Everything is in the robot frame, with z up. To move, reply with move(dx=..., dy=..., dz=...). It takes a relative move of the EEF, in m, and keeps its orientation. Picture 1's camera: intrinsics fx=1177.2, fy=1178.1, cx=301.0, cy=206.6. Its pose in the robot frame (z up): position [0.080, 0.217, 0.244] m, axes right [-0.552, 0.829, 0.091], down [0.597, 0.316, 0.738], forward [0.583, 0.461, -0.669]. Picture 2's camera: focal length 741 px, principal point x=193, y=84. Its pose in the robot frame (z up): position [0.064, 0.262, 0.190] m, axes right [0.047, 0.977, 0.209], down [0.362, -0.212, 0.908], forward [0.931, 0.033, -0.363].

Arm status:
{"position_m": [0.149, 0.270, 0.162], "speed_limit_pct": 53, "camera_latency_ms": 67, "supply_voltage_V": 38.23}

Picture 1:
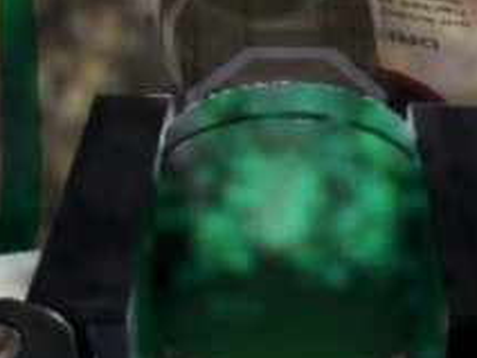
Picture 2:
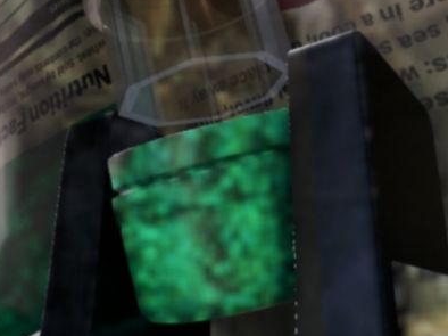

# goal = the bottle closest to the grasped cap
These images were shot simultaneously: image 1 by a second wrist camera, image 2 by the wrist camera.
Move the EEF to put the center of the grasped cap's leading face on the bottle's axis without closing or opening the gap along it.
move(dx=0.000, dy=0.000, dz=0.000)

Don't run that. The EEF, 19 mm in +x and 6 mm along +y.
move(dx=0.019, dy=0.006, dz=0.000)
